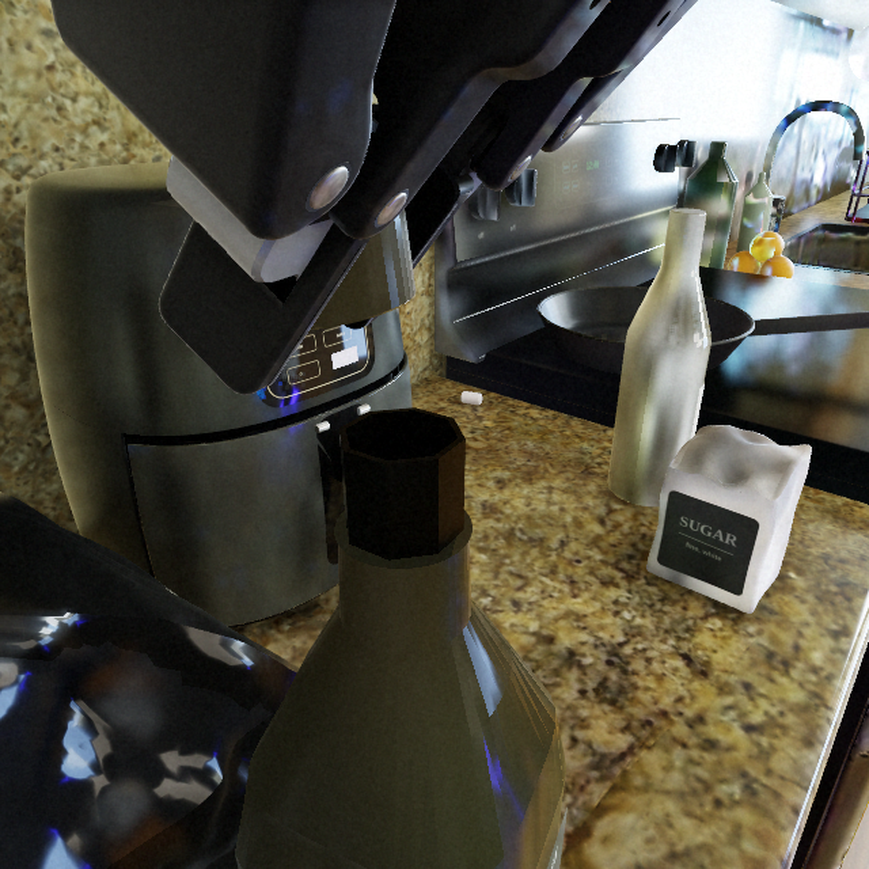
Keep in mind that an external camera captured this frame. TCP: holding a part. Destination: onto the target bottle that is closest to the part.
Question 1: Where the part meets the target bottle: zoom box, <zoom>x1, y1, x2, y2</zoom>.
<zoom>80, 200, 540, 660</zoom>
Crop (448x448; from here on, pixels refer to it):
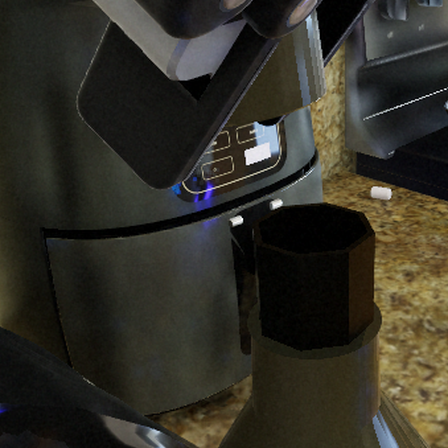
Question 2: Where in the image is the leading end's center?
(239, 103)
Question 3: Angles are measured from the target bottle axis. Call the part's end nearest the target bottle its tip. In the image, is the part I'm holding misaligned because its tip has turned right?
Yes
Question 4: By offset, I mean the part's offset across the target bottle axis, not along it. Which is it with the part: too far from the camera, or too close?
Too close to the camera, 7.0 mm.
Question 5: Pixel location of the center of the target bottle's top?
(312, 227)
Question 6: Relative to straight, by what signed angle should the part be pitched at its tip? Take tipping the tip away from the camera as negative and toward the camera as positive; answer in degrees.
-2°
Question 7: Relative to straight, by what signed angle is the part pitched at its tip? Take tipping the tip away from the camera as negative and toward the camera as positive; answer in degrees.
+2°
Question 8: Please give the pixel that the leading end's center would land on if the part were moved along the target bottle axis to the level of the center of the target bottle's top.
(249, 246)
